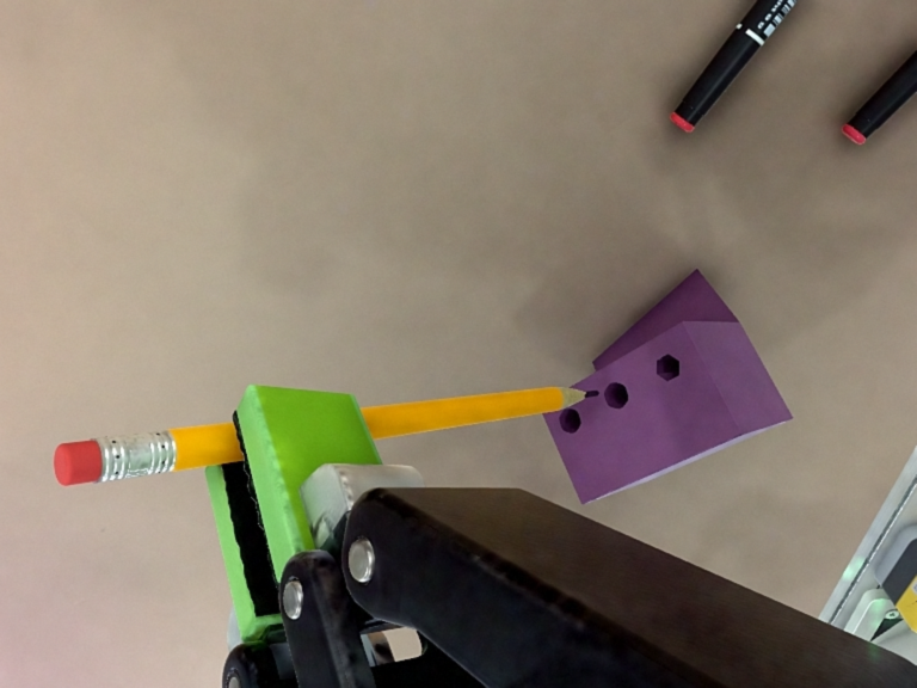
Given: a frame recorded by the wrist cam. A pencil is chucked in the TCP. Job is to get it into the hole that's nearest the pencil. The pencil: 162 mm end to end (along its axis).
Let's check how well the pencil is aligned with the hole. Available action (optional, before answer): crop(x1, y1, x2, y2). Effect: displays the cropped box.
crop(530, 350, 650, 470)
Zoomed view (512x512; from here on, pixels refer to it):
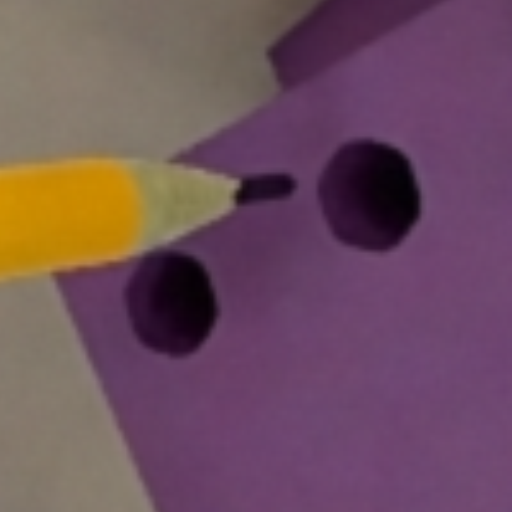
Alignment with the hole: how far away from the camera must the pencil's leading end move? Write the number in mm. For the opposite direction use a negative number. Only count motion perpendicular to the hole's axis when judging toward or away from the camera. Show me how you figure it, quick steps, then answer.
Leading end at [291, 184], hole at [368, 195]
Gap along the axis ≈ 2.7 mm
Pushed straight in, it lands at [309, 181]
Its miss has a component of 56.2 px farther from the camera
Scale that way ≈ 11.36 px/mm
Offset = 56.2 / 11.36 = 4.9 mm
Answer: -4.9
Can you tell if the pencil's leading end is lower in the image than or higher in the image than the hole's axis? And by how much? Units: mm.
1.7 mm higher
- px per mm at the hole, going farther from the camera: 11.5
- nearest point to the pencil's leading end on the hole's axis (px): [351, 198]
